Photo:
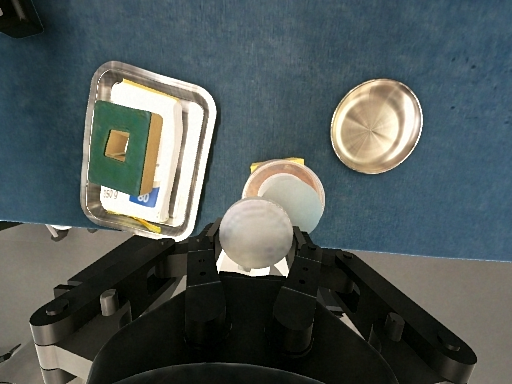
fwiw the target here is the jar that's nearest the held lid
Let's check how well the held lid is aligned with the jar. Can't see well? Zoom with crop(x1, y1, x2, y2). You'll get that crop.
crop(130, 100, 340, 310)
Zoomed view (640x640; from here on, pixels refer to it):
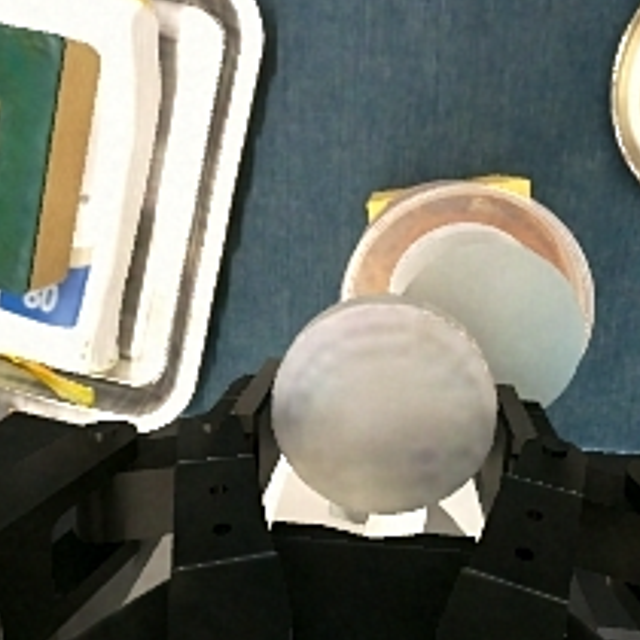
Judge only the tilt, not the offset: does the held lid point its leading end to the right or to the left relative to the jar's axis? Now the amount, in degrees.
1 degree right
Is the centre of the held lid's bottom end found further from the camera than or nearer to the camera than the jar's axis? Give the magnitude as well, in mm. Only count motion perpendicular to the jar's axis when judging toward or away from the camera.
6.7 mm further
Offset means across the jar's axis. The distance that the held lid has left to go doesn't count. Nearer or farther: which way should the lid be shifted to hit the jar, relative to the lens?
Nearer
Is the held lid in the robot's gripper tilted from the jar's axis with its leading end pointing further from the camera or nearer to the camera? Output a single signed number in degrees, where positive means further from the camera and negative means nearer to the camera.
1
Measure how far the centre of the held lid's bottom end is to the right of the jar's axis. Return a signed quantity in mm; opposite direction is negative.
-27.7
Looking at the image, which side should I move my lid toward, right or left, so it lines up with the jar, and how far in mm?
Right, 27.7 mm
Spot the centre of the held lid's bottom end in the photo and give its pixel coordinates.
(385, 396)
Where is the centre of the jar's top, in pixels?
(487, 339)
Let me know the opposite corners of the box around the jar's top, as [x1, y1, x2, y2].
[389, 241, 584, 429]
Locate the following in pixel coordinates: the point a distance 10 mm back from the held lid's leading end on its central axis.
(383, 413)
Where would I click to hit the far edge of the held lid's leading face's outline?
(409, 490)
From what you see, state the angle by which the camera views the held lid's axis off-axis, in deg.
23
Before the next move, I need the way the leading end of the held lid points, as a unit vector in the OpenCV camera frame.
[0.03, -0.20, 0.98]
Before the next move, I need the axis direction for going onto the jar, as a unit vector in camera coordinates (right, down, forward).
[0.00, -0.21, 0.98]
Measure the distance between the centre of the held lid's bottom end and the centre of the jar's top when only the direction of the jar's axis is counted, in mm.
4.4
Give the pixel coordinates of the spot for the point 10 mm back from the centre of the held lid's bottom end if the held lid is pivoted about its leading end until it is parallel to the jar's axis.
(385, 414)
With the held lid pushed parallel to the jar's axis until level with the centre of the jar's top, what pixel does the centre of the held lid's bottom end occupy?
(385, 389)
